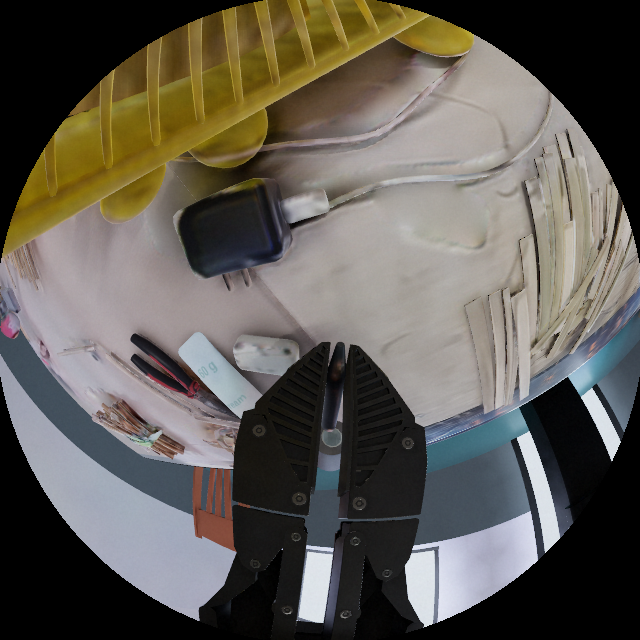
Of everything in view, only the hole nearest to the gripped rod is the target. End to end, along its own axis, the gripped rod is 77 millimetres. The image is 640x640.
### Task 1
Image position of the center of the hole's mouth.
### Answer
(331, 436)
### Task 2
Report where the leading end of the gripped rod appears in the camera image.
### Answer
(328, 425)
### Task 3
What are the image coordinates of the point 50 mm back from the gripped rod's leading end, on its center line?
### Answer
(335, 381)
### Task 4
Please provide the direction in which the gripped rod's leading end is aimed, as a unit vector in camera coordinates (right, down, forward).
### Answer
[-0.05, 0.82, 0.56]
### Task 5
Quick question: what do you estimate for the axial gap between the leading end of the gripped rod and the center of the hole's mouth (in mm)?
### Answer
21.6 mm
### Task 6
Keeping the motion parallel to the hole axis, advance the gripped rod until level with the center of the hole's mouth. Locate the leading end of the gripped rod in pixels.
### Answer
(327, 438)
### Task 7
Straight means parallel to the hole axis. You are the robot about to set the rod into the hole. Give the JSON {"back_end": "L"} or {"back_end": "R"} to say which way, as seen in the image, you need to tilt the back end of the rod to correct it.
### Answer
{"back_end": "L"}
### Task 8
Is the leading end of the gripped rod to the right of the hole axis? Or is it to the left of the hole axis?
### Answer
left
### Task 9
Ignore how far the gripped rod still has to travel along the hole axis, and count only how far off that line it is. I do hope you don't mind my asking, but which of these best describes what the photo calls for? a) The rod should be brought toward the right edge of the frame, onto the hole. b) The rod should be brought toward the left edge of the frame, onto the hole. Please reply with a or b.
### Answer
a
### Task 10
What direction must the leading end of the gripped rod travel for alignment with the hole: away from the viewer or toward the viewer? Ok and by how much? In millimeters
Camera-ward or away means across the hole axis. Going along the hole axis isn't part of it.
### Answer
away, 1.5 mm
